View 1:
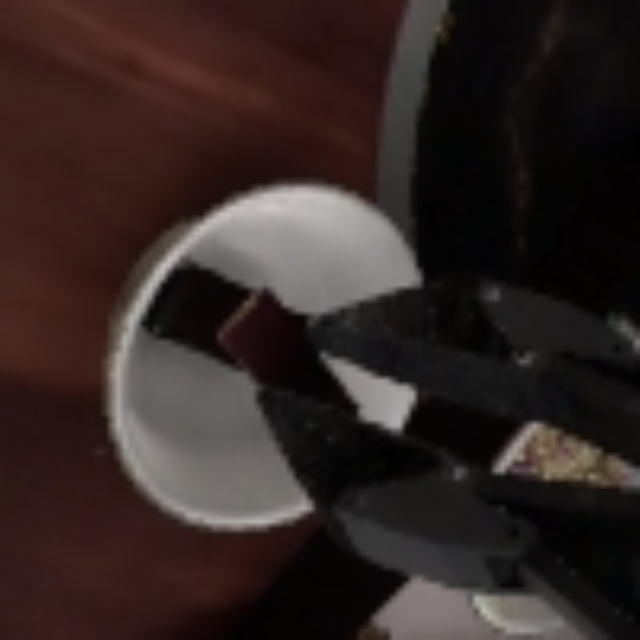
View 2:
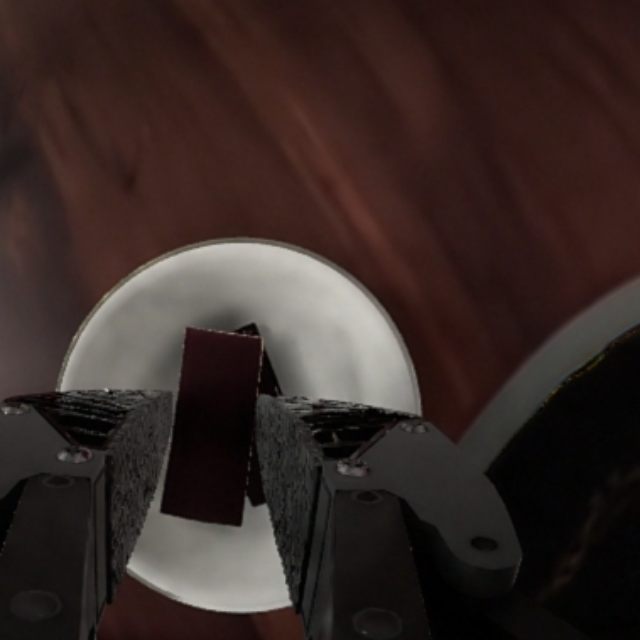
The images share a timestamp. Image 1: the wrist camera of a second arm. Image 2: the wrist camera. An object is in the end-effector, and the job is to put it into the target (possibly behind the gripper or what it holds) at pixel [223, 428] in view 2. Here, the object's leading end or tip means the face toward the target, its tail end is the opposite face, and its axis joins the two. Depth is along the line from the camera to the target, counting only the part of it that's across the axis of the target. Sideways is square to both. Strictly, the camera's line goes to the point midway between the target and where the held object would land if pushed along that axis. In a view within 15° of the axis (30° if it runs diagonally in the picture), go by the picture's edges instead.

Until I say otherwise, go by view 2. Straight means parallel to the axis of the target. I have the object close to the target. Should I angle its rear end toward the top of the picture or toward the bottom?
Bottom

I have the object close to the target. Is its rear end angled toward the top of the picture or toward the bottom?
Top

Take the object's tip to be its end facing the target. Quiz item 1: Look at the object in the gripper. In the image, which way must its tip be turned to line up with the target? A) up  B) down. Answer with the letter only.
A

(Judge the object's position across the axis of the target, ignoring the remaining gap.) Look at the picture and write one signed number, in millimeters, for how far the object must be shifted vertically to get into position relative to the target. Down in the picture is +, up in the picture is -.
+1.0 mm

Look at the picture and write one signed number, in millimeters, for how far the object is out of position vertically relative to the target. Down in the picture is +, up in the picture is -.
-1.0 mm

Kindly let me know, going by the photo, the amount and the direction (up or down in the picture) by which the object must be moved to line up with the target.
Down, 1.0 mm

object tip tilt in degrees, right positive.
-14

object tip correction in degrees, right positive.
14

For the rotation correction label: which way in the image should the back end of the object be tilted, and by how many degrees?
Left, 14°

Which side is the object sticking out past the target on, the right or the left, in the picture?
left
